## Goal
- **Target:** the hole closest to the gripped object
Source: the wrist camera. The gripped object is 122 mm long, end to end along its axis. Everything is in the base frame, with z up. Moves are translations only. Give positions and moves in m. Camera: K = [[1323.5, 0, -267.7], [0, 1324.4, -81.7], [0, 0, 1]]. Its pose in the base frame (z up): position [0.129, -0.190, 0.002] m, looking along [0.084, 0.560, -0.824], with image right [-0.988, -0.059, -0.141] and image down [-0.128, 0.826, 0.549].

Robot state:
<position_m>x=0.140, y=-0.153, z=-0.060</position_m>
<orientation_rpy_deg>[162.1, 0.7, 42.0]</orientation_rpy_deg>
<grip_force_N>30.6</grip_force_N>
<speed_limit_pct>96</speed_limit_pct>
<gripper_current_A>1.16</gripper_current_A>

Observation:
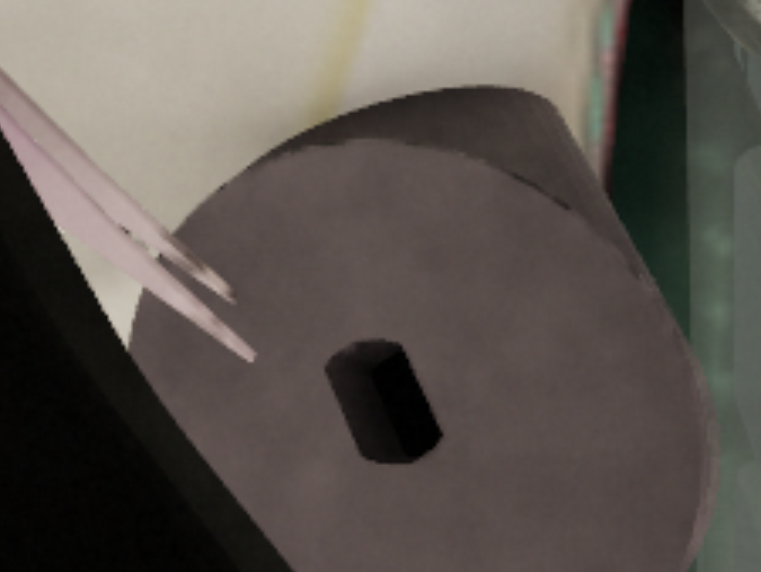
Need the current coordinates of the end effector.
x=0.140, y=-0.153, z=-0.060
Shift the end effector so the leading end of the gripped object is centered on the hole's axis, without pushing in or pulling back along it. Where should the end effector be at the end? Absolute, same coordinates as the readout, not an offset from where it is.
x=0.134, y=-0.153, z=-0.054
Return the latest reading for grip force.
30.6 N
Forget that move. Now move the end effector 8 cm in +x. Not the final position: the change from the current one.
x=0.080, y=0.000, z=0.000
